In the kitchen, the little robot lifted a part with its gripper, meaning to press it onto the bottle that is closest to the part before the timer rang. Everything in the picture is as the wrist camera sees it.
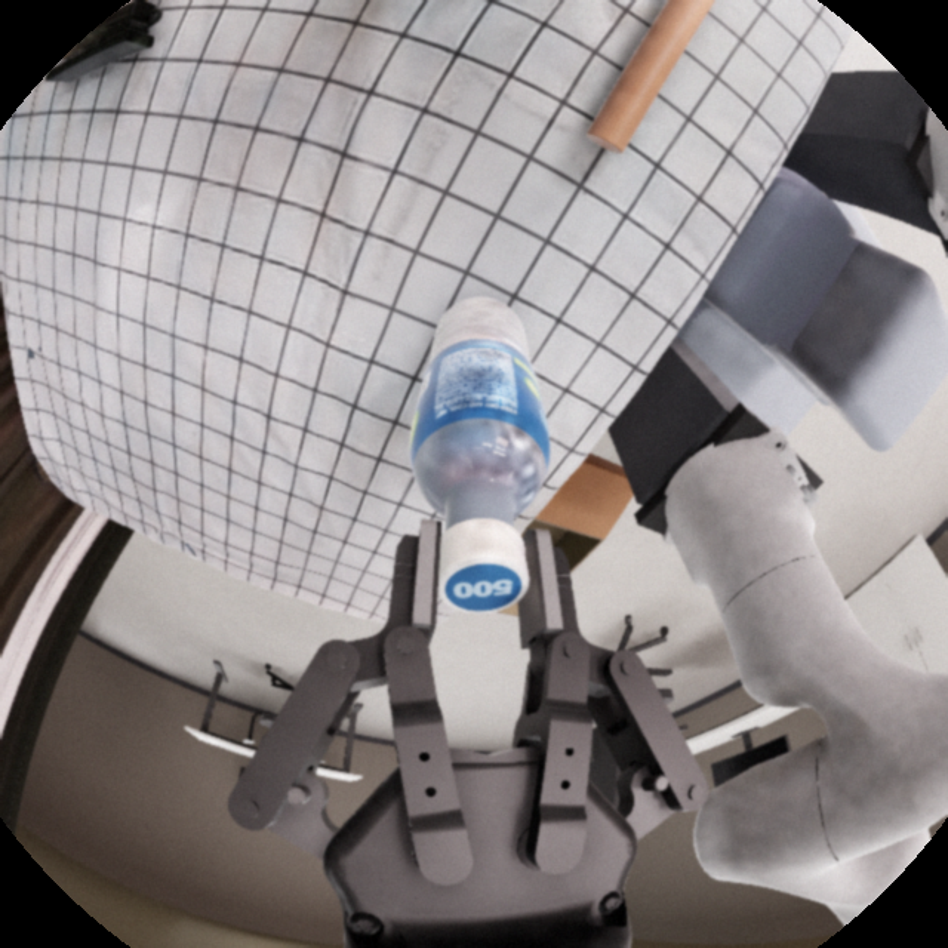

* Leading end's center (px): x=479, y=551
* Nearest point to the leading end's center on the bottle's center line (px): x=479, y=550

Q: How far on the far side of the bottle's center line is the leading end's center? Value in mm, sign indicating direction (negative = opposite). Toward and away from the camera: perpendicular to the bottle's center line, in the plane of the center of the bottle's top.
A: 0.4
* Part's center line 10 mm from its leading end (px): x=481, y=572

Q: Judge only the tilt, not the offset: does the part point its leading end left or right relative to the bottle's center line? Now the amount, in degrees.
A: 4.2° left

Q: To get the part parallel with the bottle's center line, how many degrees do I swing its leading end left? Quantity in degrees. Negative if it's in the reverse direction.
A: -4.2
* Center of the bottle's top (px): x=479, y=542

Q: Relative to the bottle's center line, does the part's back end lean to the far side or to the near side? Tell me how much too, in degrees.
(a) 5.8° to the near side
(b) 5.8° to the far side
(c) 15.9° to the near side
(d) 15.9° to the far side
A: a
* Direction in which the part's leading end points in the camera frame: [-0.06, -0.58, 0.81]
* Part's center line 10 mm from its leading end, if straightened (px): x=479, y=574
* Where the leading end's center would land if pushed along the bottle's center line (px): x=479, y=542
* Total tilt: 7.1°
